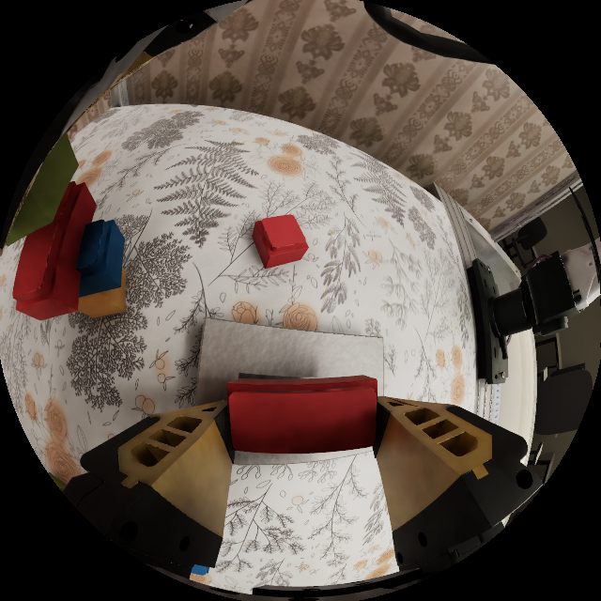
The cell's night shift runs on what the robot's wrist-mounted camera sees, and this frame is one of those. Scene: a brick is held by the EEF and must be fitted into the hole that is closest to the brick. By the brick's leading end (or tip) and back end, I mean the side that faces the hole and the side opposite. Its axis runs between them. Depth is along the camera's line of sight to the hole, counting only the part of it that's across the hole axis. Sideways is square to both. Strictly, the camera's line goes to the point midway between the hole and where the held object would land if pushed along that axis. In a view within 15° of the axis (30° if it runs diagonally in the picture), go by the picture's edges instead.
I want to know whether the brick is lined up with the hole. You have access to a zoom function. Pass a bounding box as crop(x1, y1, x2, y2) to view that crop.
crop(170, 300, 420, 550)
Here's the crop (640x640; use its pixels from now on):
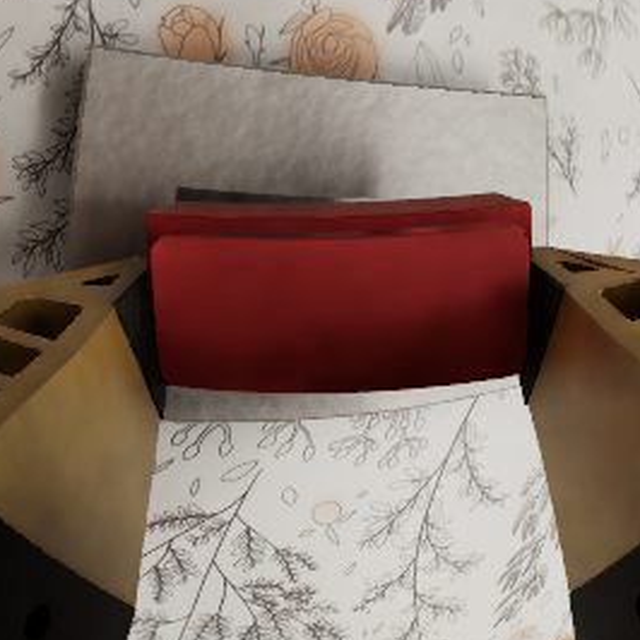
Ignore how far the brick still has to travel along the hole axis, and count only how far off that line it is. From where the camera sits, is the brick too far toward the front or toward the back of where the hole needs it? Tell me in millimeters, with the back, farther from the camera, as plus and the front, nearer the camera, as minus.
-0.9 mm
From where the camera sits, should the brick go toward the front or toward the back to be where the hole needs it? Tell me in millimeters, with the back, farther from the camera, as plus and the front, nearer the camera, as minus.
+0.9 mm
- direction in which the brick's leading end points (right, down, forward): [0.00, 0.25, 0.97]
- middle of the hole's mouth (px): [320, 268]
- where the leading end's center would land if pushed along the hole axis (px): [316, 267]
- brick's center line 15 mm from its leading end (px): [340, 302]
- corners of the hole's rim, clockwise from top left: [176, 186], [450, 198], [445, 327], [169, 334]
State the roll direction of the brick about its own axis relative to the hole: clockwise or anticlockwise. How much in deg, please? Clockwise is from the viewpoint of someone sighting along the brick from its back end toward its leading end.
5° anticlockwise
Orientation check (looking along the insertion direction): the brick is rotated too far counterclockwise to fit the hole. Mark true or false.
True
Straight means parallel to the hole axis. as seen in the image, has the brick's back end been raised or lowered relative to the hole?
it's been lowered.
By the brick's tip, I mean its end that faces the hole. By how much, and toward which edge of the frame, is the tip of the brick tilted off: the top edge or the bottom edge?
13° toward the top edge
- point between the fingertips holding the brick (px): [340, 286]
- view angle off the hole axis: 19°
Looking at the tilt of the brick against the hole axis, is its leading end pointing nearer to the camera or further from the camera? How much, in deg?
14° further
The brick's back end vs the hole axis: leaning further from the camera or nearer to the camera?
nearer
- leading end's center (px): [340, 280]
